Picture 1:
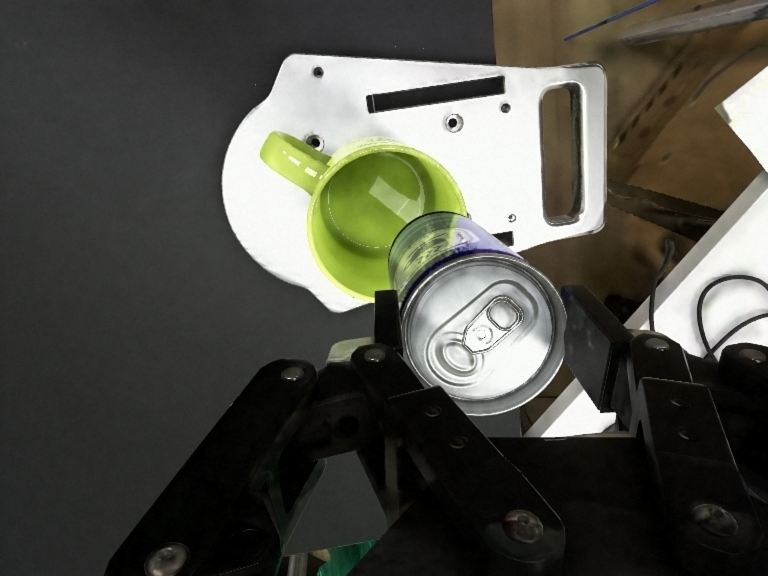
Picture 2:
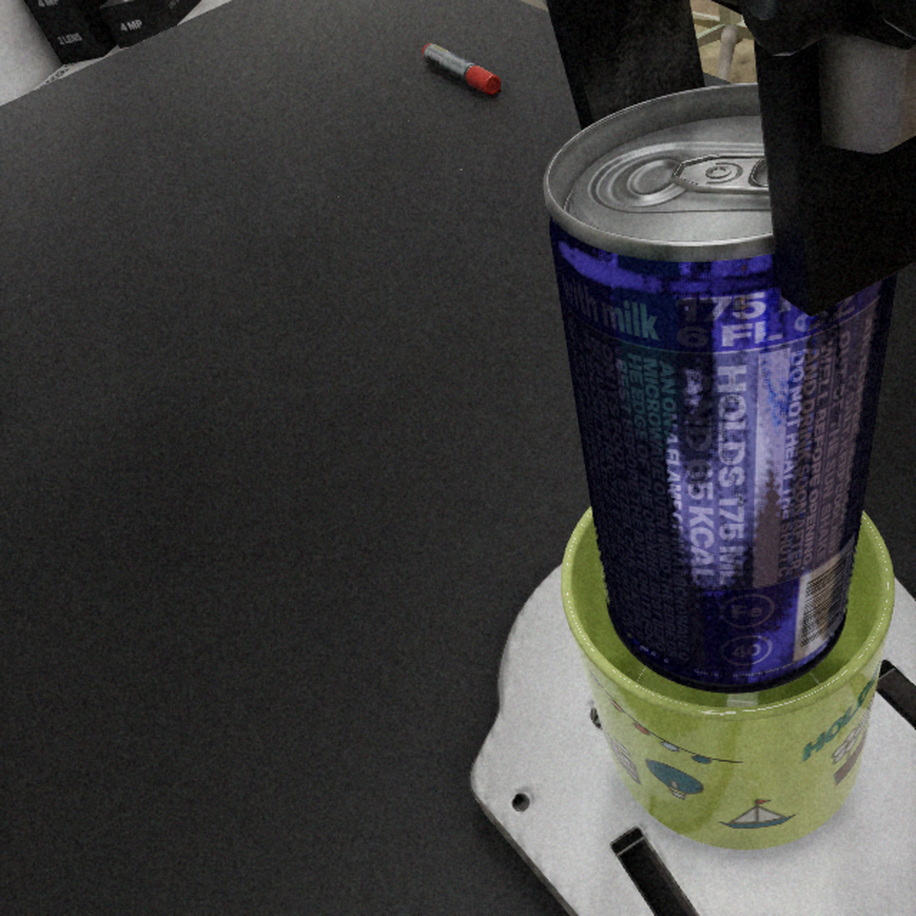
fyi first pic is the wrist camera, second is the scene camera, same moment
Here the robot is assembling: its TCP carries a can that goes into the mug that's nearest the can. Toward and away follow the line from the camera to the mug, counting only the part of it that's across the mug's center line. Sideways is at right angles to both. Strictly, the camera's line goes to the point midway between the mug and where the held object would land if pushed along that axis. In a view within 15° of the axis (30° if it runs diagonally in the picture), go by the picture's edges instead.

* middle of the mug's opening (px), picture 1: (388, 228)
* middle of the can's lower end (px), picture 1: (440, 263)
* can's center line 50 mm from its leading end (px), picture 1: (456, 290)
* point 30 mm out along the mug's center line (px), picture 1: (393, 242)
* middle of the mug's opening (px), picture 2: (718, 567)
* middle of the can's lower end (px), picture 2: (721, 594)
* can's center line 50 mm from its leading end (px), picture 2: (720, 429)
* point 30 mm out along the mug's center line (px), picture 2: (713, 497)
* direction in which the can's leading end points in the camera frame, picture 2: [0.21, 0.73, 0.66]
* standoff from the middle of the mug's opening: 27.5 mm
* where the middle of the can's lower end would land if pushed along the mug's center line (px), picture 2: (726, 655)
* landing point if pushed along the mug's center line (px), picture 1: (431, 249)

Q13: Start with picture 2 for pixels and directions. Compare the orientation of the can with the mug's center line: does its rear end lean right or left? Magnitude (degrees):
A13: right, 2 deg

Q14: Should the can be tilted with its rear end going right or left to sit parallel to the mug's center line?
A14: left

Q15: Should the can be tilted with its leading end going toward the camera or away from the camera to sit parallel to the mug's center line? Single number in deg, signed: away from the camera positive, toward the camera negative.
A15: 5

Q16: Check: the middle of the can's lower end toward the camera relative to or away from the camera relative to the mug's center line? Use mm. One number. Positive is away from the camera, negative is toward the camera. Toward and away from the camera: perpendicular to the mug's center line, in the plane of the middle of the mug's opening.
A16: -26.3

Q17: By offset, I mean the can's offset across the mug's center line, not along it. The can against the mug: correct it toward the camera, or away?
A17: away

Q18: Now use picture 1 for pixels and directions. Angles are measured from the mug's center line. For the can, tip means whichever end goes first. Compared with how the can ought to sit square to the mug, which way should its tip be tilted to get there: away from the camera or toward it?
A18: Toward it
